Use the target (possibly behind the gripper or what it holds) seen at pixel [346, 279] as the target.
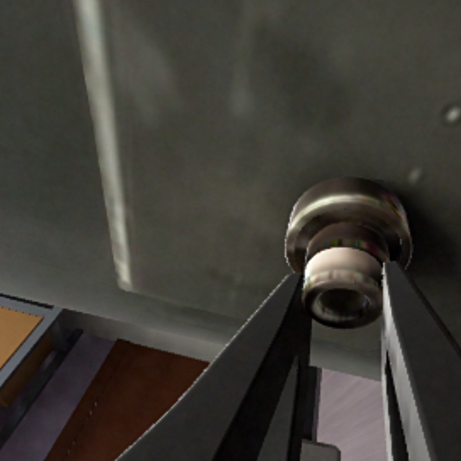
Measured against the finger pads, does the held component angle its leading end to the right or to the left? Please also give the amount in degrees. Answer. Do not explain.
0°
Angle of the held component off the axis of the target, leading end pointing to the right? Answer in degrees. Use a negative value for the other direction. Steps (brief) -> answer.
Leading end at [344, 273]
10 mm back along its center line: [342, 312]
If it were straight, that would be at [343, 312]
The difference has a component of 0.9 px to the left
At about 5.41 px/mm, that's 0.9 / 5.41 = 0.2 mm
Its rear end leans asin(0.2 / 10) = 1° that way, so its leading end points to the right
=> 1
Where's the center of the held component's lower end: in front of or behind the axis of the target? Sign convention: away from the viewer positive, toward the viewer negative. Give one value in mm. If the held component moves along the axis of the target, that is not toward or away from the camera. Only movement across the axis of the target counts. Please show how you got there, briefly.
Leading end at [344, 273], target at [346, 279]
Gap along the axis ≈ 0.9 mm
Pushed straight on, it lands at [344, 269]
Its miss has a component of 9.3 px toward the viewer
Scale that way ≈ 3.16 px/mm
Offset = 9.3 / 3.16 = 2.9 mm
=> -2.9
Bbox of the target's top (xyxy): [303, 247, 391, 305]
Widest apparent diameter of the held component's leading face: 77 px
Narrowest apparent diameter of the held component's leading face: 52 px
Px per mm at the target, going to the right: 4.6
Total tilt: 1°
